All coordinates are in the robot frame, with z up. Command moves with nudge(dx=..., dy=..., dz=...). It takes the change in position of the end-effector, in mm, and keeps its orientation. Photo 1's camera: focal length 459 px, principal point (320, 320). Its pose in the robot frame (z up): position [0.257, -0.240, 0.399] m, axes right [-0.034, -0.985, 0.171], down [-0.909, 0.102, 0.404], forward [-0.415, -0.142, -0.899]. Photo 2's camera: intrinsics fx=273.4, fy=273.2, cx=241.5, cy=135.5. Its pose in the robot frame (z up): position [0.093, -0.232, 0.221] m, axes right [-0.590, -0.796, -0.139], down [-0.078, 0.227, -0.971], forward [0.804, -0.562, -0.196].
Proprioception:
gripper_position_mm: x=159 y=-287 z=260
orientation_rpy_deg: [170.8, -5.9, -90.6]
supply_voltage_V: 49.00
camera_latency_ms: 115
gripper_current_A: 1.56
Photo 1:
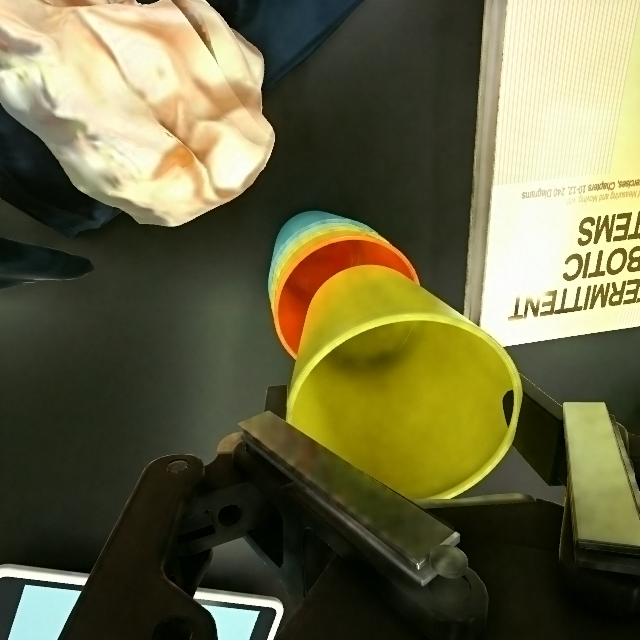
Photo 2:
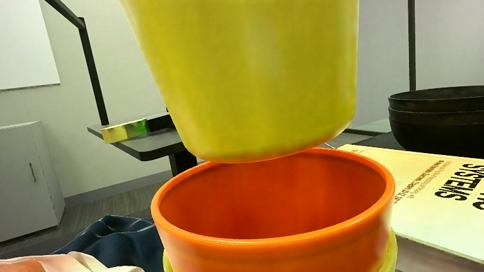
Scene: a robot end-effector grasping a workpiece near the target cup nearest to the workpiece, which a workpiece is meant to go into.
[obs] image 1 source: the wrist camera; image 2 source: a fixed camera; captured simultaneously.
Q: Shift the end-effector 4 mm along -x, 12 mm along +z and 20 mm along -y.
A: nudge(dx=-4, dy=-20, dz=12)
